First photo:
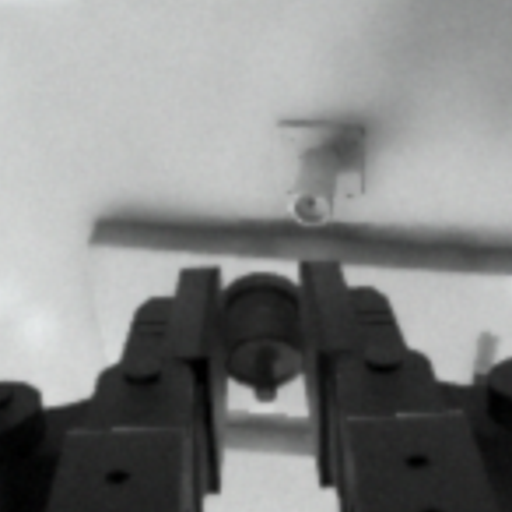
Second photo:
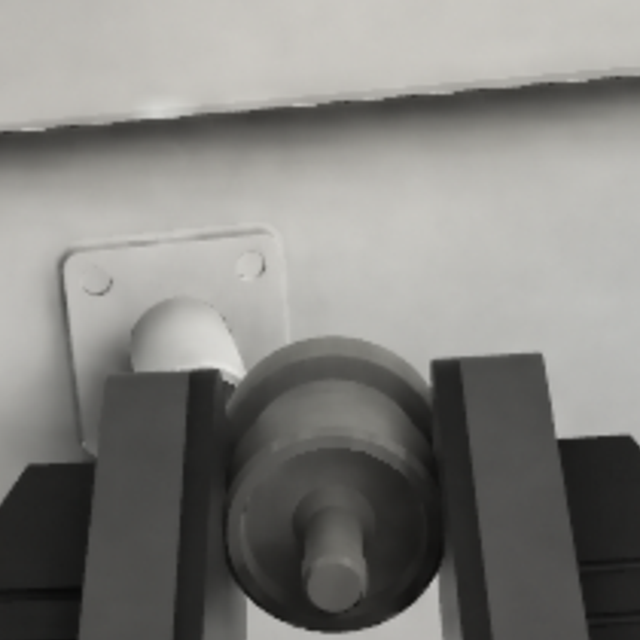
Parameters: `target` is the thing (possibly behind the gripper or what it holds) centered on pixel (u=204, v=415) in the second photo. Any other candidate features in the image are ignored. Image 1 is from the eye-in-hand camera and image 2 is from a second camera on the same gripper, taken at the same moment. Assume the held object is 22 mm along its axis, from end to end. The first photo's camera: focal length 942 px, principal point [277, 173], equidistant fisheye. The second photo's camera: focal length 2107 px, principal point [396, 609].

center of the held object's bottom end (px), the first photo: [261, 301]
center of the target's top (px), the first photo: [310, 210]
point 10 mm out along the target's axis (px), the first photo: [304, 243]
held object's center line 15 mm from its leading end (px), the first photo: [264, 364]
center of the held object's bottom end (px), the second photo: [333, 440]
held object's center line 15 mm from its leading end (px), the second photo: [333, 534]
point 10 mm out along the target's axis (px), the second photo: [223, 466]
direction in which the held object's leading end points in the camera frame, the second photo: [-0.03, -0.45, 0.89]
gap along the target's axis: 0.020 m
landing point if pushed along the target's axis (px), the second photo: [283, 338]
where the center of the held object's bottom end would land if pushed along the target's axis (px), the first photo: [277, 230]
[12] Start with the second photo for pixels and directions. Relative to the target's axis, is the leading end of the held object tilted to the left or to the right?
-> right
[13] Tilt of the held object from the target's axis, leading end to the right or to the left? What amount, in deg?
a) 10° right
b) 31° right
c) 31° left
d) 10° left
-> a
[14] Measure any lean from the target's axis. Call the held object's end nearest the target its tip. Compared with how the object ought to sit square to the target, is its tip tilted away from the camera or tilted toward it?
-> Away from the camera
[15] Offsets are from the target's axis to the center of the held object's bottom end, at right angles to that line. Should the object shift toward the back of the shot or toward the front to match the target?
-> Toward the back
